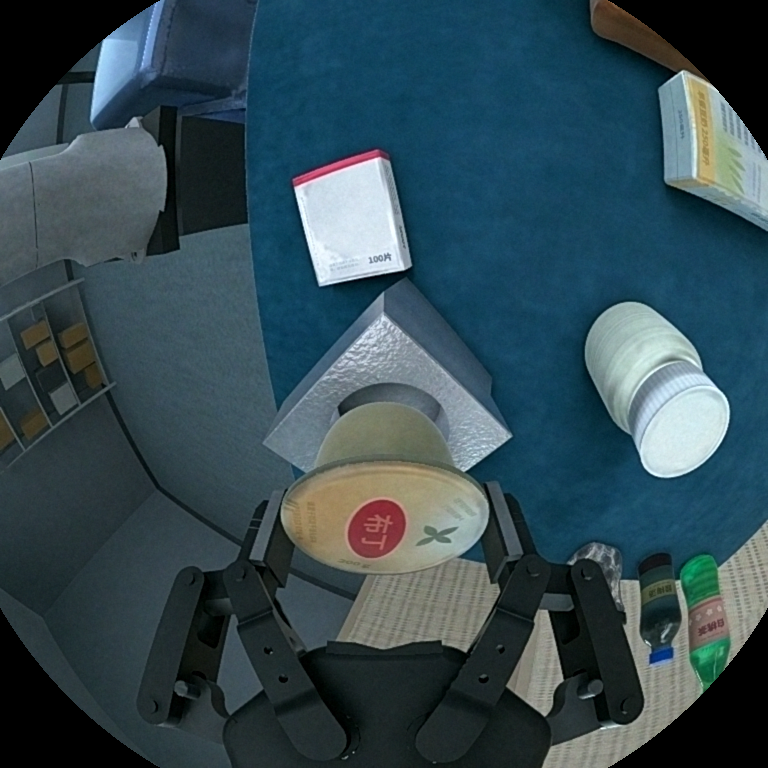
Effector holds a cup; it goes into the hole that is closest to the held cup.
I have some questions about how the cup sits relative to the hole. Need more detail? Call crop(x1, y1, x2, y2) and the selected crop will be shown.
crop(250, 280, 490, 520)
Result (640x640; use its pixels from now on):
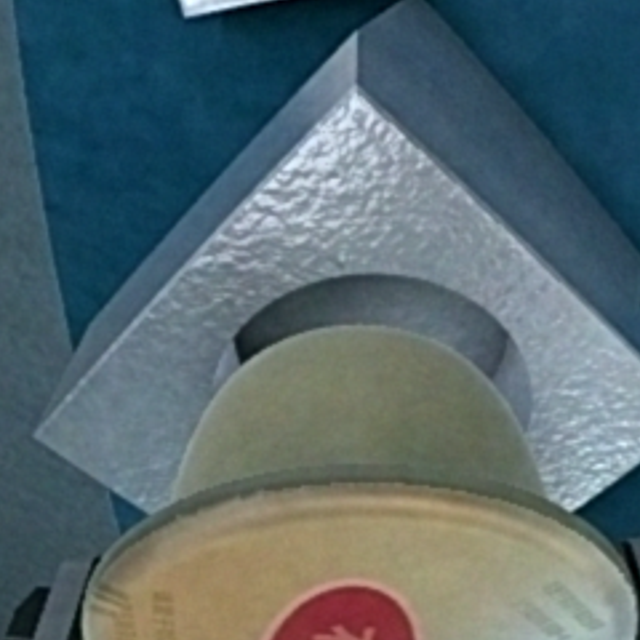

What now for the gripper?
Shift the cup 0.0028 m right and 0.0026 m away from the camera. Then slide it straight in.

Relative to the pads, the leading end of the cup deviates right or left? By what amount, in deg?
Left, 1°
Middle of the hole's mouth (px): [372, 415]
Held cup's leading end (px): [357, 443]
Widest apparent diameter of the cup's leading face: 292 px
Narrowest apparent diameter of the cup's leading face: 219 px
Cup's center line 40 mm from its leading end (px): [360, 621]
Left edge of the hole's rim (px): [212, 415]

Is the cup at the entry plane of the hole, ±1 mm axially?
No
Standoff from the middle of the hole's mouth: 0.0115 m
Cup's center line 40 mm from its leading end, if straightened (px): [356, 616]
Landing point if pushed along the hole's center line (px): [358, 405]
